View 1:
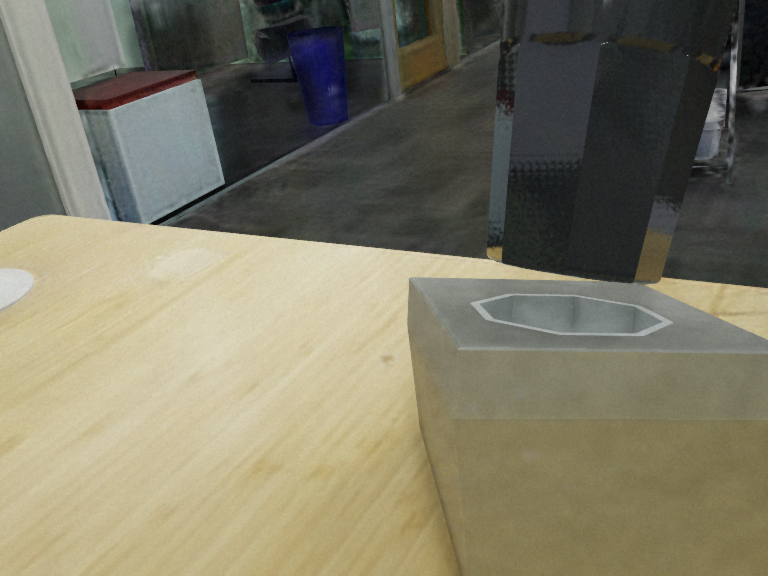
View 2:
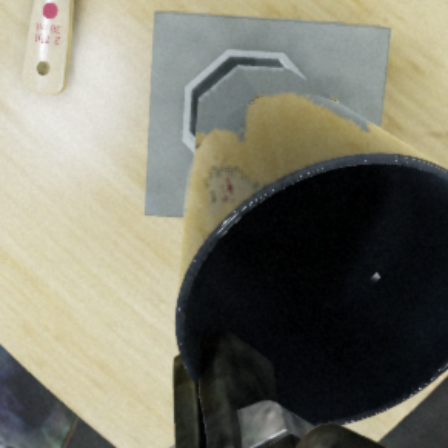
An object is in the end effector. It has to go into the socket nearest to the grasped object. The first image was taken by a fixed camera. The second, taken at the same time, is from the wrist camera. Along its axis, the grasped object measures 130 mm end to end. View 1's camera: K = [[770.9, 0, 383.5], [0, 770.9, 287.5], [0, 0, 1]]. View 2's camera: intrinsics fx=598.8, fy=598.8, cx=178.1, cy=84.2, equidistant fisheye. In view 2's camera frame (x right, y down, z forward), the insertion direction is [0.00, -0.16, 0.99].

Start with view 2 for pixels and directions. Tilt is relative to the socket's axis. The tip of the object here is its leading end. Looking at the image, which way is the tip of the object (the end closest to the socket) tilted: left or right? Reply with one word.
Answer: left

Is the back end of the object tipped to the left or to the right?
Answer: right

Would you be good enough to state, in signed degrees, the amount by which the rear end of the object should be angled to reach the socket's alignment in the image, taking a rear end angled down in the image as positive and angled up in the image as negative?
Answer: -6.1°
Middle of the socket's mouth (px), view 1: (568, 312)
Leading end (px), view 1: (570, 271)
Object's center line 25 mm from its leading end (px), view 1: (583, 192)
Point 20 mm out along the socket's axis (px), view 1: (573, 250)
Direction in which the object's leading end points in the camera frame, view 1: [-0.13, 0.98, 0.12]
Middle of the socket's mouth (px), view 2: (251, 117)
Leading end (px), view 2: (256, 123)
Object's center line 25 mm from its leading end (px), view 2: (267, 145)
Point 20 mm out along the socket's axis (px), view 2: (256, 128)
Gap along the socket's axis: 1.33 cm
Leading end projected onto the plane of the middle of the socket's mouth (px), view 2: (252, 117)
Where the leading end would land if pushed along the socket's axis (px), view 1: (566, 312)

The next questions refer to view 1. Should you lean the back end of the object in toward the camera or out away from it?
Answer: toward

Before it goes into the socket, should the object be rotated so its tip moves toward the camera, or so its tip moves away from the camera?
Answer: It should be rotated so its tip moves away from the camera.
